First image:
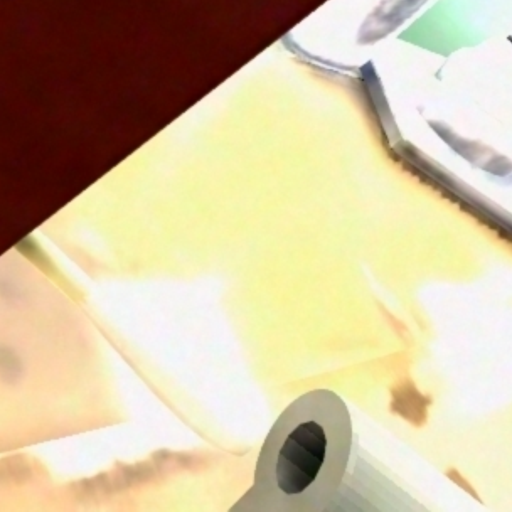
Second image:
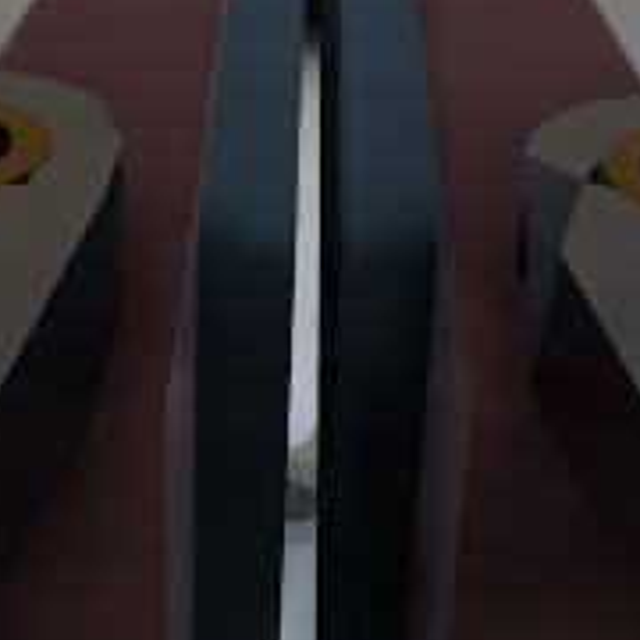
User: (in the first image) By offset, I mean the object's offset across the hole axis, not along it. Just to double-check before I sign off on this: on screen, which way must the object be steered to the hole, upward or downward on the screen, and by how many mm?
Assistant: Upward, 1.9 mm

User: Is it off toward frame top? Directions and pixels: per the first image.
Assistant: No

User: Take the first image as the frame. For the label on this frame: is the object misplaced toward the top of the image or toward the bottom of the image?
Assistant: Bottom

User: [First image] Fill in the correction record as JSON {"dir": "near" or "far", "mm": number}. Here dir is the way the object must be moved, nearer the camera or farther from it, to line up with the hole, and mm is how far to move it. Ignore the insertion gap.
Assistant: {"dir": "near", "mm": 2.1}

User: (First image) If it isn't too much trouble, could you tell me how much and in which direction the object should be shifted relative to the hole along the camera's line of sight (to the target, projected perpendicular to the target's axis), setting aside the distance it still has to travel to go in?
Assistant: 2.1 mm toward the camera

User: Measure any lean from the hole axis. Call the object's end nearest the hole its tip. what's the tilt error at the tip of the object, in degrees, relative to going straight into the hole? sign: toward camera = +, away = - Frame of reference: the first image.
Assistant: -14.9°
